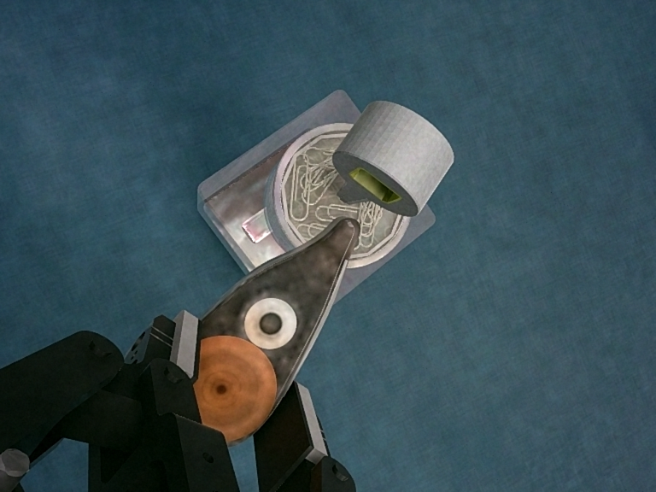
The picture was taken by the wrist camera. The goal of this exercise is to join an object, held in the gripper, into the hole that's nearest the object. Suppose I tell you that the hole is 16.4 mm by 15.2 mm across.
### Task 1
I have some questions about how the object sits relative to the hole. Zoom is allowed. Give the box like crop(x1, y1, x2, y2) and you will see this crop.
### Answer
crop(230, 100, 500, 370)
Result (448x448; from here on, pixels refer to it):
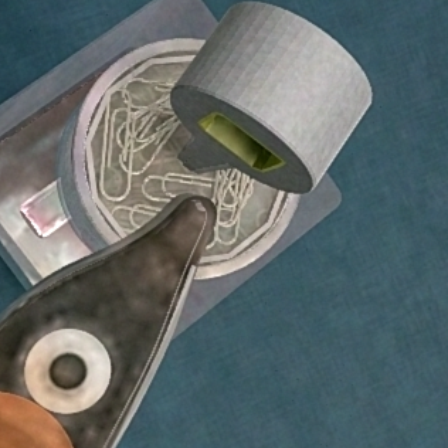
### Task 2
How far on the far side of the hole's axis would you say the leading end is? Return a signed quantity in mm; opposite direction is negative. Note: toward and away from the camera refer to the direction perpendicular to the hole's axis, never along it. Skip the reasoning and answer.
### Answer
-2
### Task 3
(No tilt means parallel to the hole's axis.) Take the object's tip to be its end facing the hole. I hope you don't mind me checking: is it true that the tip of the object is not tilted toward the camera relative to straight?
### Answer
No
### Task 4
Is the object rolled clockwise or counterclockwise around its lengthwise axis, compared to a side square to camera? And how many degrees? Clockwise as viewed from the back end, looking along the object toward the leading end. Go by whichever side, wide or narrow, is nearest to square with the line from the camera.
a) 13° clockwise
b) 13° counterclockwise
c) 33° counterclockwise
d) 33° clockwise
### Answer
a
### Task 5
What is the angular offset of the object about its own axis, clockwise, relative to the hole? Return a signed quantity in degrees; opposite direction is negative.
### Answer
+3
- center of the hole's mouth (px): x=239, y=143
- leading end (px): x=205, y=197
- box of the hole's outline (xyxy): [198, 112, 283, 171]
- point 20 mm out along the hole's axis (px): x=185, y=221
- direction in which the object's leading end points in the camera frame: [0.62, -0.78, 0.03]
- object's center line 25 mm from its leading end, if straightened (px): x=135, y=299
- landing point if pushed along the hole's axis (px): x=243, y=142
